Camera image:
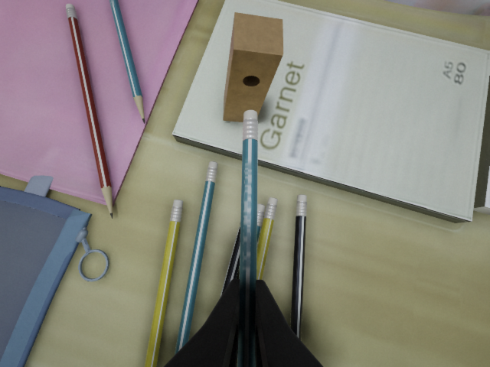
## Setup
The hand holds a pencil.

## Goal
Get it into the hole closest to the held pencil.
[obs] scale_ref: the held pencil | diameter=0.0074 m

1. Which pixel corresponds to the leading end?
(250, 112)

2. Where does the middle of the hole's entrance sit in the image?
(251, 81)

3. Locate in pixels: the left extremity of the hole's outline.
(242, 81)

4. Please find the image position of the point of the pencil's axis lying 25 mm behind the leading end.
(249, 161)

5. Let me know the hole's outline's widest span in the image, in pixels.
17

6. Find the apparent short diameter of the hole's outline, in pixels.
11

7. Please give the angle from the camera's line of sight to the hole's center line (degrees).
54

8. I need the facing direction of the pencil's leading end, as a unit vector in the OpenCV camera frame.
[0.02, -0.97, 0.24]

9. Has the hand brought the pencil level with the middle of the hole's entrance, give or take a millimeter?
No

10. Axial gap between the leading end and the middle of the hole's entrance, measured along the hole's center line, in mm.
21.8 mm

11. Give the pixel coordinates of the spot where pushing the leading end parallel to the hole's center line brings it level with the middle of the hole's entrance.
(251, 73)

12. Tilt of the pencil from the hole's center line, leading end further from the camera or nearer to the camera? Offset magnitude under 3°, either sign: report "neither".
neither

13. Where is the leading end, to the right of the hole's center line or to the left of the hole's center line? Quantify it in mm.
0.1 mm left

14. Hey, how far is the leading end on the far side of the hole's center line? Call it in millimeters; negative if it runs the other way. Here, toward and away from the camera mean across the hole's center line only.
-6.6

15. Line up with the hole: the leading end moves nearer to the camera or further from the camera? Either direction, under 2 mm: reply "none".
Further
